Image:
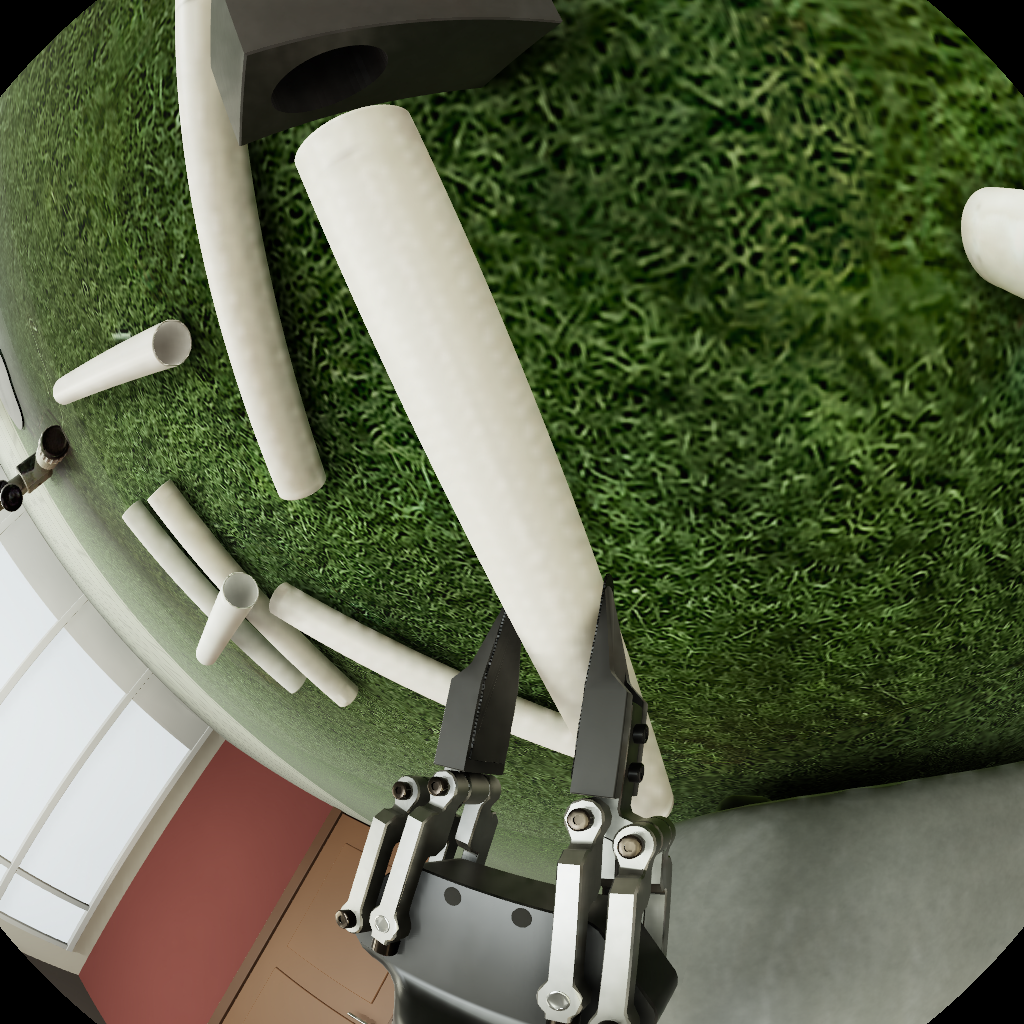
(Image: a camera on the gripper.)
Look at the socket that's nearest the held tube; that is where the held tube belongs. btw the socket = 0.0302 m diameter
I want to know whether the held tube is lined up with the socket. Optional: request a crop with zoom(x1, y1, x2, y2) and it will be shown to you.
zoom(40, 0, 580, 540)
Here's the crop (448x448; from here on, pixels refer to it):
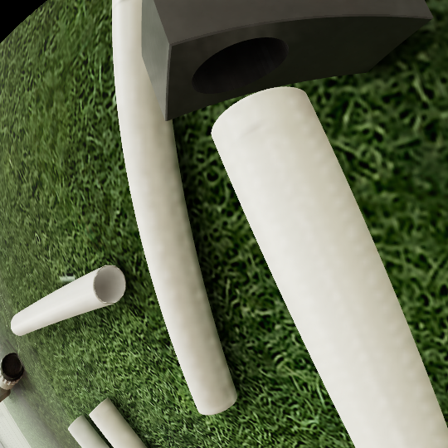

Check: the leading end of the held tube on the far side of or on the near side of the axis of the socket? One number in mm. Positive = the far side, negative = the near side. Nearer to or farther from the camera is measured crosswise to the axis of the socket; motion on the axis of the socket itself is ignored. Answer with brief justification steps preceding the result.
Leading end at [259, 115], socket at [240, 66]
Gap along the axis ≈ 19.9 mm
Pushed straight in, it lands at [238, 66]
Its miss has a component of 0.7 px to the near side
Scale that way ≈ 1.4 px/mm
Offset = 0.7 / 1.4 = 0.5 mm
Answer: -0.5

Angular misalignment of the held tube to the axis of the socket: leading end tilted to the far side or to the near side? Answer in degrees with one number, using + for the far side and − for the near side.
6

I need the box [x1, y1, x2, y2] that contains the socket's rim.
[191, 37, 288, 93]

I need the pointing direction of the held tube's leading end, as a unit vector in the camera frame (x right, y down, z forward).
[-0.37, -0.84, -0.40]

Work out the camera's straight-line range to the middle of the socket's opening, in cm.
13.2 cm

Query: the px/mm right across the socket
3.4

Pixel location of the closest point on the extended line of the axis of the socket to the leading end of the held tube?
[261, 115]

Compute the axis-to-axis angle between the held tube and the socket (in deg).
7 degrees
